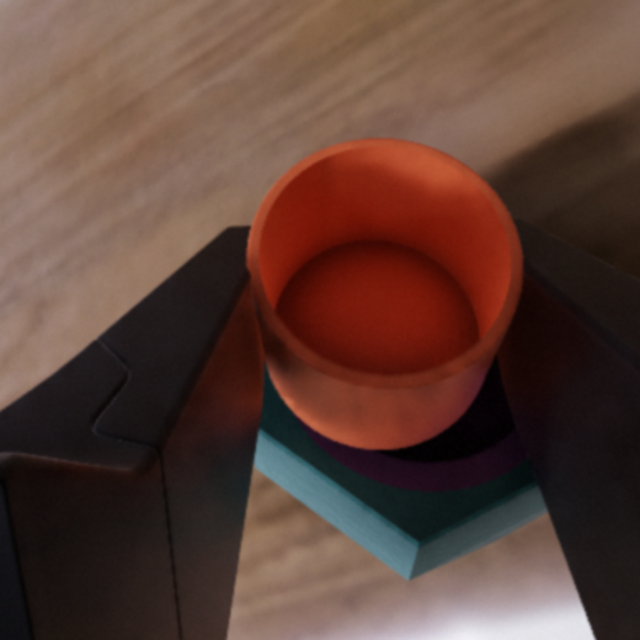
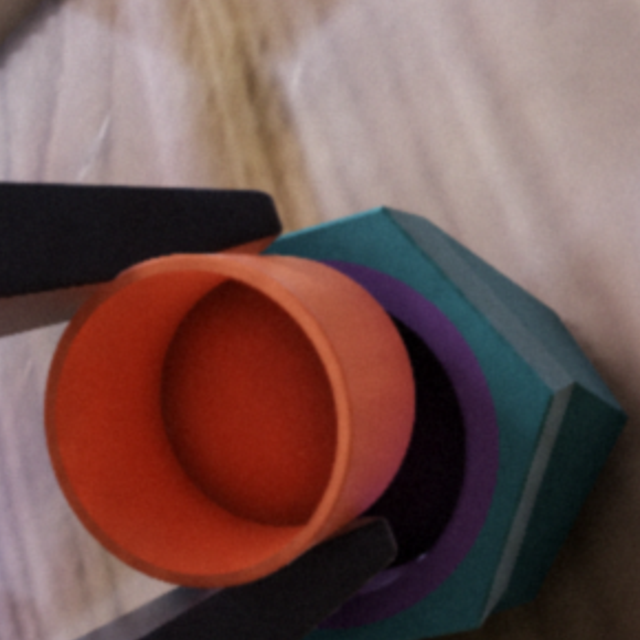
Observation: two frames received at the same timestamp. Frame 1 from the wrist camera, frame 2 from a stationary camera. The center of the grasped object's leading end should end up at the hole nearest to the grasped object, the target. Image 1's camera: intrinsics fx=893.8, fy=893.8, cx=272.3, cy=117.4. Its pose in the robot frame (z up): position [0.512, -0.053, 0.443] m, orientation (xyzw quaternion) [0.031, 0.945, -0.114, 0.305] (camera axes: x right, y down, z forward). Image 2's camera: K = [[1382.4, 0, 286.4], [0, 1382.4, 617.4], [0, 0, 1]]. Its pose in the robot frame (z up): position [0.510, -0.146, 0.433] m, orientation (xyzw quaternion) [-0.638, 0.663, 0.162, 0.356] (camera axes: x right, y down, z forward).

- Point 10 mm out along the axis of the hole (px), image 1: [424, 301]
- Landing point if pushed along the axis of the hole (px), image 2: [287, 397]
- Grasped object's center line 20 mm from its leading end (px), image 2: [212, 420]
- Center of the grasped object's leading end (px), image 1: [374, 337]
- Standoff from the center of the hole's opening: 1.6 mm
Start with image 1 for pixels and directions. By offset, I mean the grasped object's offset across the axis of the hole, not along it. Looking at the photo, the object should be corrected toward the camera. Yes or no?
No
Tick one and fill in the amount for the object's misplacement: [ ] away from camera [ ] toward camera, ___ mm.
Toward camera, 1.9 mm
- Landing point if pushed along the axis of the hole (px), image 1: [373, 342]
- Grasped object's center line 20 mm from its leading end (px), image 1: [381, 271]
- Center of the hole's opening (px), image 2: [314, 449]
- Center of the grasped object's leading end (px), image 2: [283, 398]
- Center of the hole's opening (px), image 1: [419, 335]
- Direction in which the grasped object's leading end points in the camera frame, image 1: [0.05, 0.56, 0.82]
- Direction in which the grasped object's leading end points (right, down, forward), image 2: [0.31, -0.24, 0.92]
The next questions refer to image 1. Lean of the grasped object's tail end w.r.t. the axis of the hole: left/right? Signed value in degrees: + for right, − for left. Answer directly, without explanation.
1.2
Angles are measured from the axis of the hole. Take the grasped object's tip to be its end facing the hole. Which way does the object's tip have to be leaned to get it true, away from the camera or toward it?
Toward
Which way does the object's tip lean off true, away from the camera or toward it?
Away
